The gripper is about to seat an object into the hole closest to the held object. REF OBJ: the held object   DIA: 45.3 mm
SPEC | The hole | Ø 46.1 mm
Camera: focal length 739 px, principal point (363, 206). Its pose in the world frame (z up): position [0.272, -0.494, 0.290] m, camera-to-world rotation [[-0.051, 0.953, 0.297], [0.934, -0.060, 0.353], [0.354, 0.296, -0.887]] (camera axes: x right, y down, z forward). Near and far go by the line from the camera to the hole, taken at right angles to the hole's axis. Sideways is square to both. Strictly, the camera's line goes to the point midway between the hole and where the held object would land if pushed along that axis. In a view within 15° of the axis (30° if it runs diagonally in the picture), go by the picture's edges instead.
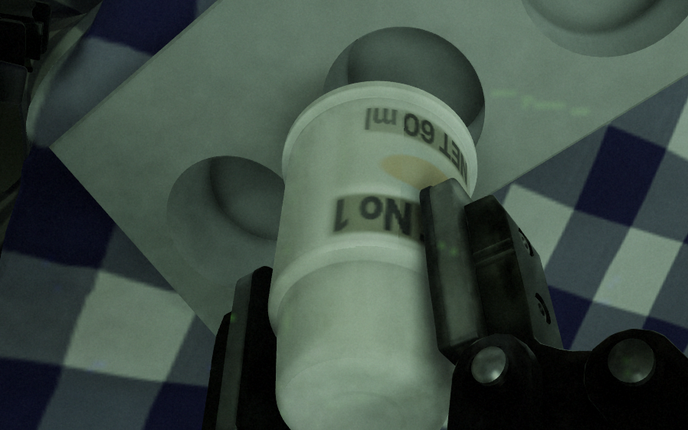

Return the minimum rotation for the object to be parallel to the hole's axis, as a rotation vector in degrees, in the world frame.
[7, -12, -8]

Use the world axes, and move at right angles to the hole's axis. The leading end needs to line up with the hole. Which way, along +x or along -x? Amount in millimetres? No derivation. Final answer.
2.7 mm -x

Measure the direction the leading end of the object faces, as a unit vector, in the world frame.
[-0.35, 0.37, -0.86]

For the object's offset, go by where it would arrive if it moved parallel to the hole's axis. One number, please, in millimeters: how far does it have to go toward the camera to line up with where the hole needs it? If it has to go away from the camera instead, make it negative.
+2.5 mm

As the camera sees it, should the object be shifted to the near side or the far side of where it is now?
the near side

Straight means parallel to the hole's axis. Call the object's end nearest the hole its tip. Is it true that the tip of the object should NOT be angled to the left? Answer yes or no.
yes

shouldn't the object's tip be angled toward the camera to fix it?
no

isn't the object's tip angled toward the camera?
yes

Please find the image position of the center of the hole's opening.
(401, 110)

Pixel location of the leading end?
(379, 165)

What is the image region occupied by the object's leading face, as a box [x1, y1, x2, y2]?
[284, 79, 476, 239]

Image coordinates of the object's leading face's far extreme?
(343, 232)

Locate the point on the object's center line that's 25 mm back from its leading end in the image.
(374, 233)

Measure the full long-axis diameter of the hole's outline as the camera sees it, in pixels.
165

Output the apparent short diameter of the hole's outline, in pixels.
158

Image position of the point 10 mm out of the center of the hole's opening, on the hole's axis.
(396, 120)

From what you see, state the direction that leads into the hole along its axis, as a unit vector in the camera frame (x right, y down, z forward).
[0.18, -0.39, 0.90]

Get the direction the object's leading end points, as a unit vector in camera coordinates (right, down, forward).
[0.06, -0.61, 0.79]

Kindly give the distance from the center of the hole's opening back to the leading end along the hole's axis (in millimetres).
37.8

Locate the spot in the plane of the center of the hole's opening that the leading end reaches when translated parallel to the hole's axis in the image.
(401, 119)

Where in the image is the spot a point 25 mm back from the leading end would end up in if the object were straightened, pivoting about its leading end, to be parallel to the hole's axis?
(359, 207)
